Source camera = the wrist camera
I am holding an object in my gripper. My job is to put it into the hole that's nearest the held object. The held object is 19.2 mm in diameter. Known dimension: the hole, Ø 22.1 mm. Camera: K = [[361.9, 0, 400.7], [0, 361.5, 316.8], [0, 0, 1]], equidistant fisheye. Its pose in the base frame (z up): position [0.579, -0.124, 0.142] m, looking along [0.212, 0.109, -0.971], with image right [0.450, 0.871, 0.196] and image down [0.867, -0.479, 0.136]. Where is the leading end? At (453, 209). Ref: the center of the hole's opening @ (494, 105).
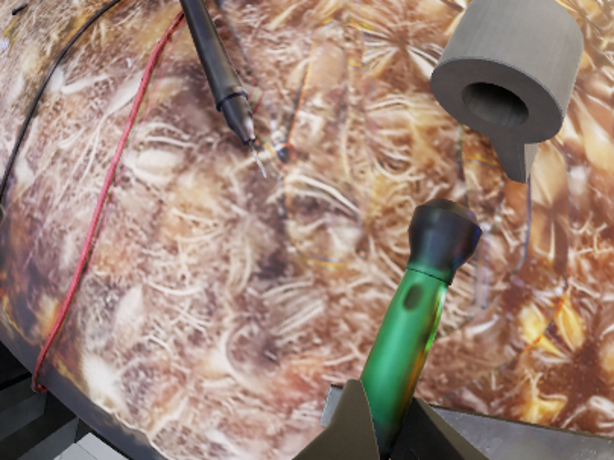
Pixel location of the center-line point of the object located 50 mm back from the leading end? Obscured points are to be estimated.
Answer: (387, 383)
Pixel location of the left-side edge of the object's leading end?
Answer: (425, 199)
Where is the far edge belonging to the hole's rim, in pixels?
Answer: (488, 121)
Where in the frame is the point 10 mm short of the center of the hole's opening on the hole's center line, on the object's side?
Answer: (484, 129)
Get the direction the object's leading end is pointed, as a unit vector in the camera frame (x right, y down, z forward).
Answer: [0.35, -0.94, -0.04]
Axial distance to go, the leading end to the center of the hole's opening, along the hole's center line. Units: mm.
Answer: 39.5 mm
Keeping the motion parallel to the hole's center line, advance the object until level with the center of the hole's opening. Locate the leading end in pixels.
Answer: (498, 97)
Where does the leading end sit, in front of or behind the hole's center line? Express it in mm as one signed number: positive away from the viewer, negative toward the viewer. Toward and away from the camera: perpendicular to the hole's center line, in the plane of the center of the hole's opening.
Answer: -5.0
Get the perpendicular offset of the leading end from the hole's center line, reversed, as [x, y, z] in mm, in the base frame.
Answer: [0.8, 0.7, -4.9]
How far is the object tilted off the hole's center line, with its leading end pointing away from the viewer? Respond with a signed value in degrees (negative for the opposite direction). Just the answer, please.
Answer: 1
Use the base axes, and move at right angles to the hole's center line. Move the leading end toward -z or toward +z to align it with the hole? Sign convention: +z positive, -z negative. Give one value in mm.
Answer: -4.9
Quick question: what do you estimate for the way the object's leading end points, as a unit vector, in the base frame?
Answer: [-0.66, 0.75, -0.02]
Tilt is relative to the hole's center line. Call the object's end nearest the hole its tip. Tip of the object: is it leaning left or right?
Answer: Left.
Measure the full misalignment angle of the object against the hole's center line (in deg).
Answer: 2°
